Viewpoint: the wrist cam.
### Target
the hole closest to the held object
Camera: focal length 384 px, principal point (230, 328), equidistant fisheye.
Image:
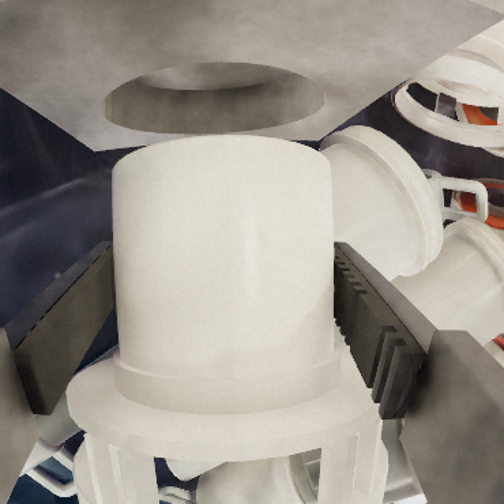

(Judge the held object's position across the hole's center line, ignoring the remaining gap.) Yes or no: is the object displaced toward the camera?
Yes

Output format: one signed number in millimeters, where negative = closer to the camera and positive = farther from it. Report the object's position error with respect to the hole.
-5.7

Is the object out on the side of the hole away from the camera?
No

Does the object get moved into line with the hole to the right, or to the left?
left

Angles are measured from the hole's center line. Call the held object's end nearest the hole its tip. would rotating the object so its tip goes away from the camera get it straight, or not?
no

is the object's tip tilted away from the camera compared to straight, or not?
yes
